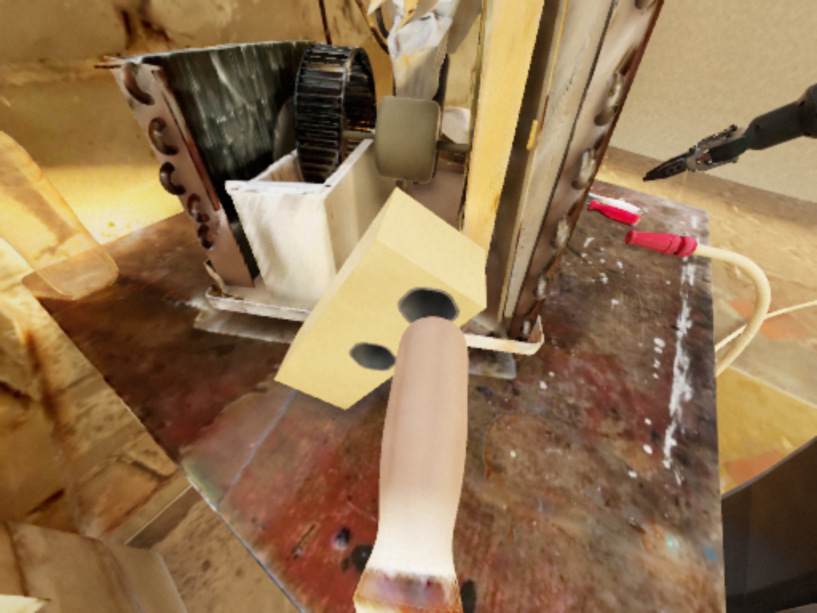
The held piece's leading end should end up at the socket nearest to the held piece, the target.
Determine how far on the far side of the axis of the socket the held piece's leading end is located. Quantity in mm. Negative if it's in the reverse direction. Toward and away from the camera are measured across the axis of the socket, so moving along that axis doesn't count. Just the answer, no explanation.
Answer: -20.0
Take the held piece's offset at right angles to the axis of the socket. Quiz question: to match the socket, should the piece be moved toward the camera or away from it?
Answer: Away from it
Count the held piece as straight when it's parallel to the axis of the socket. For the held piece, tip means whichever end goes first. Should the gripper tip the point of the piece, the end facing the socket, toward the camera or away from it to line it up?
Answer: Away from it
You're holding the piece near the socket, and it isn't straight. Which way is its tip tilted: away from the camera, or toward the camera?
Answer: toward
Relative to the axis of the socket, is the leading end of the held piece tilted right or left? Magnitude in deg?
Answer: Left, 1°
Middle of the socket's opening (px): (428,309)
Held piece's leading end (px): (435,327)
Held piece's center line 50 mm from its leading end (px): (425,433)
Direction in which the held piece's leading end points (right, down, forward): [0.13, -0.78, 0.62]
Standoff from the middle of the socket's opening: 30.8 mm
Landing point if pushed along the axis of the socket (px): (440,285)
